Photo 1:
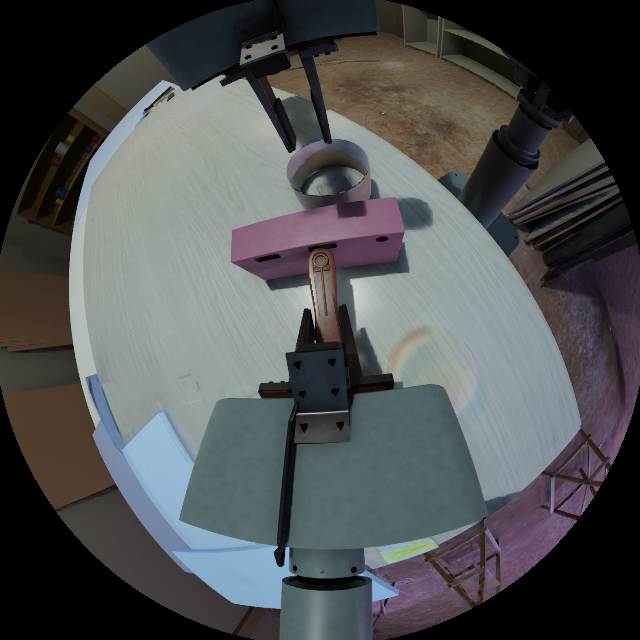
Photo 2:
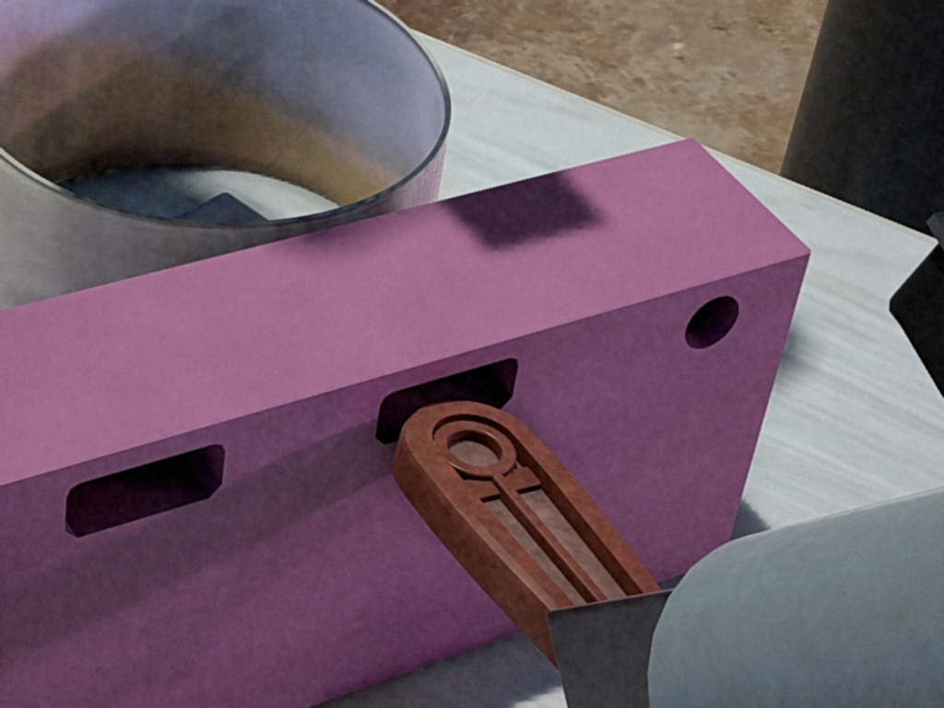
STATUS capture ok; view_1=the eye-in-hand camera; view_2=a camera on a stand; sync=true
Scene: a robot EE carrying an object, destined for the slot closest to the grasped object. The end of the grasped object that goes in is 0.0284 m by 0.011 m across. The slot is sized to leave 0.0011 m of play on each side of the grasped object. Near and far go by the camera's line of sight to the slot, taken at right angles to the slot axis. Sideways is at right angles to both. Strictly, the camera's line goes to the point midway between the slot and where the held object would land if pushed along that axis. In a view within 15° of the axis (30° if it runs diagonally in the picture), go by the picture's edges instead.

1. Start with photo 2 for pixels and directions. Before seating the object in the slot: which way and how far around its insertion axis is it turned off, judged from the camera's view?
clockwise 7°
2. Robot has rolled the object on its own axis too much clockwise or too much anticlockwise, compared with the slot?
clockwise
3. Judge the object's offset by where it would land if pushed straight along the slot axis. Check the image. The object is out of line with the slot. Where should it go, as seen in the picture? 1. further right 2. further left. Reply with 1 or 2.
1
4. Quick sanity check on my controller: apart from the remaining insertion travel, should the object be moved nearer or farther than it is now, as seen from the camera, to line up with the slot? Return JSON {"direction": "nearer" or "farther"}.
{"direction": "nearer"}
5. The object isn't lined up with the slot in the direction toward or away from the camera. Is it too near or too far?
Too far
